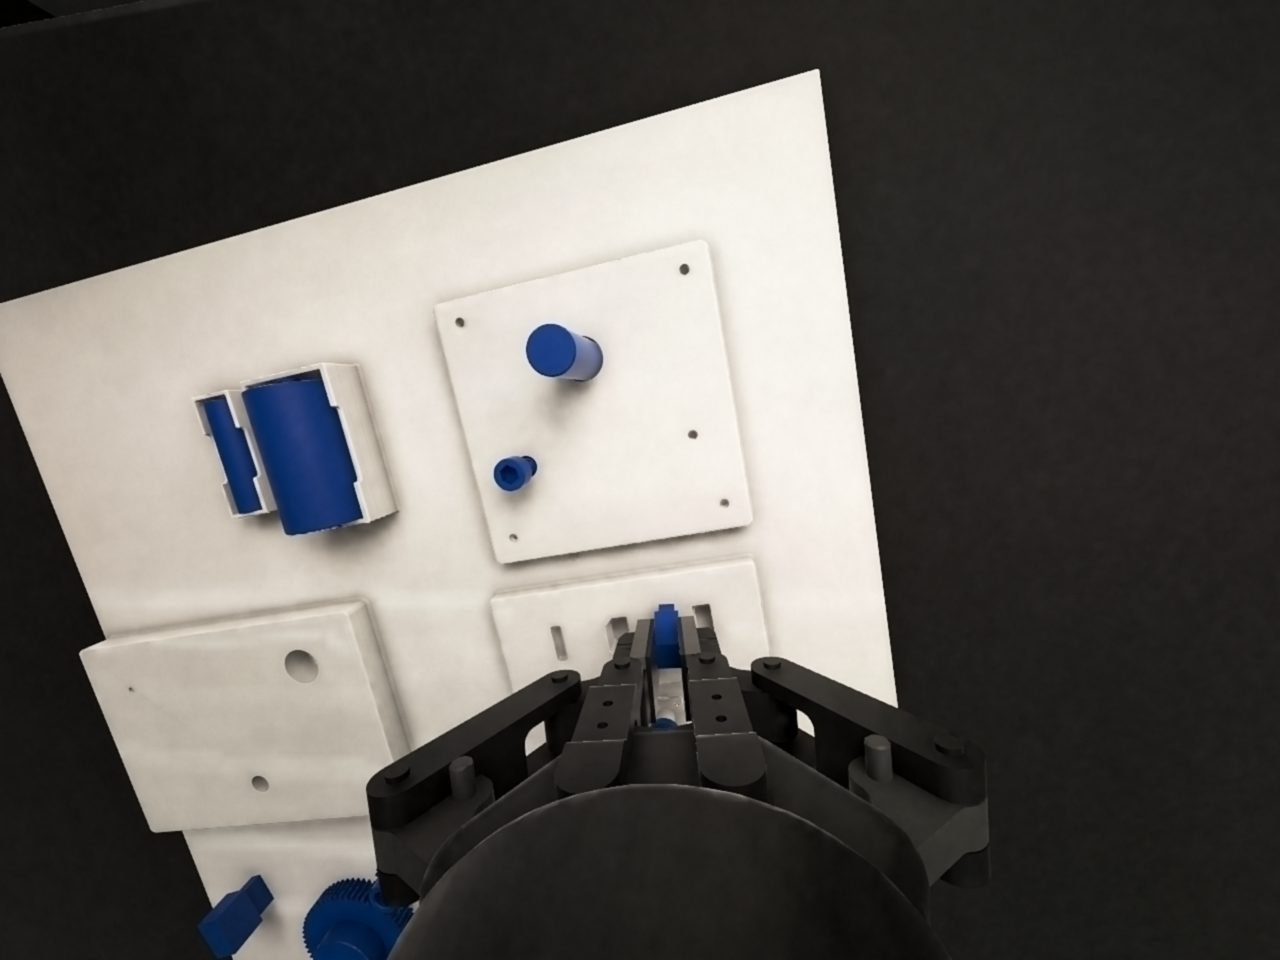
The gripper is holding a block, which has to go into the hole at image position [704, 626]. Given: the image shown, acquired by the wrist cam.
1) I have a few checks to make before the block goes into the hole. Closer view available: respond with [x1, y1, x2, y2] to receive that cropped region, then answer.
[570, 520, 750, 700]
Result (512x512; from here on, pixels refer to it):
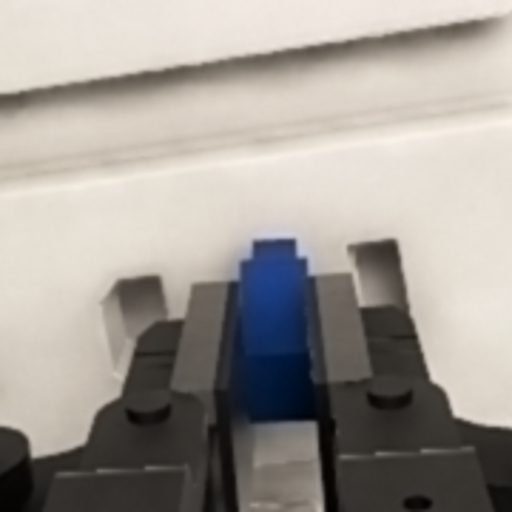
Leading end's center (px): (278, 296)
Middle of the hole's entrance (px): (382, 303)
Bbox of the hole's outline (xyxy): [345, 238, 419, 366]
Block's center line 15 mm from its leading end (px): (278, 346)
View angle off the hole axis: 27°
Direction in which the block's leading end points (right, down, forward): [0.05, -0.16, 0.99]
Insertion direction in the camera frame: [0.11, -0.18, 0.98]
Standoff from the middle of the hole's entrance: 0.0020 m
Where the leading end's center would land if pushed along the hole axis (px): (278, 290)
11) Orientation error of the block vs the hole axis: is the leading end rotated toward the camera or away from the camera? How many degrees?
1° away
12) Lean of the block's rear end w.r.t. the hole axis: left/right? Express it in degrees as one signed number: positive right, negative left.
+4
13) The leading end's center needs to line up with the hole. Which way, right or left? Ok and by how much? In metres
0.0154 m right
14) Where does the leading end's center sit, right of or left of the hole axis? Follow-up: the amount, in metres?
0.0154 m left
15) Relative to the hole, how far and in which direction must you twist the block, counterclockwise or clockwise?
Twist it 7° counterclockwise.
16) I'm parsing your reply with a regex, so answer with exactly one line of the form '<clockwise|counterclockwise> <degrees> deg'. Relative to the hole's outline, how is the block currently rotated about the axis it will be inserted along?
clockwise 7 deg
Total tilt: 4°
